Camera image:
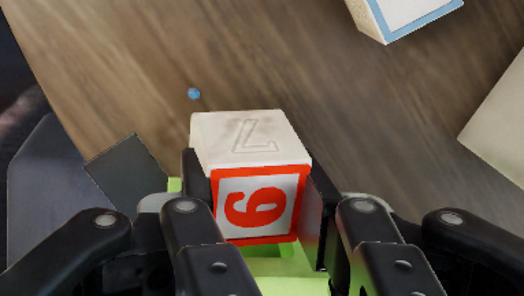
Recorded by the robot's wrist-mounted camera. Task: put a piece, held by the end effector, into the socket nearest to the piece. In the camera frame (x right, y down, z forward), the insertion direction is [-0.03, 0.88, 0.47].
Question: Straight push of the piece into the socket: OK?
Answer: No. Roll the piece 8.1 degrees clockwise, as seen from its back end. Move the piece 0.7 mm toward the camera. Then guide it straight in.

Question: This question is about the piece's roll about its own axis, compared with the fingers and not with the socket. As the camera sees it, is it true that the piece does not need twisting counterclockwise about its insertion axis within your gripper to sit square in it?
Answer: Yes

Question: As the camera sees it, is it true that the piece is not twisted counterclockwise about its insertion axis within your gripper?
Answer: No

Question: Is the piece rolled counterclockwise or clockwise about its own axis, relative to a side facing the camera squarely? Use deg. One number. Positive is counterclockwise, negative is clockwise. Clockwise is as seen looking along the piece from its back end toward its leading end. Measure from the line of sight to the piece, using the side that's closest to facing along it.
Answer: +17.8
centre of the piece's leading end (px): (238, 213)
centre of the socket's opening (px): (238, 220)
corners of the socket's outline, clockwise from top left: (189, 189), (278, 190), (295, 257), (190, 256)
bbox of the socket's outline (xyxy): [189, 189, 295, 257]
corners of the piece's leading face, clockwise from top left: (186, 187), (270, 182), (299, 244), (201, 252)
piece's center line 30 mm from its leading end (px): (247, 135)
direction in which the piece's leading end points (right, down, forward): [-0.04, 0.89, 0.46]
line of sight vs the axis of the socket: 48.4 degrees
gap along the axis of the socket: 2.3 mm
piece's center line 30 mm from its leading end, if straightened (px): (246, 135)
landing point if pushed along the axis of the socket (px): (238, 219)
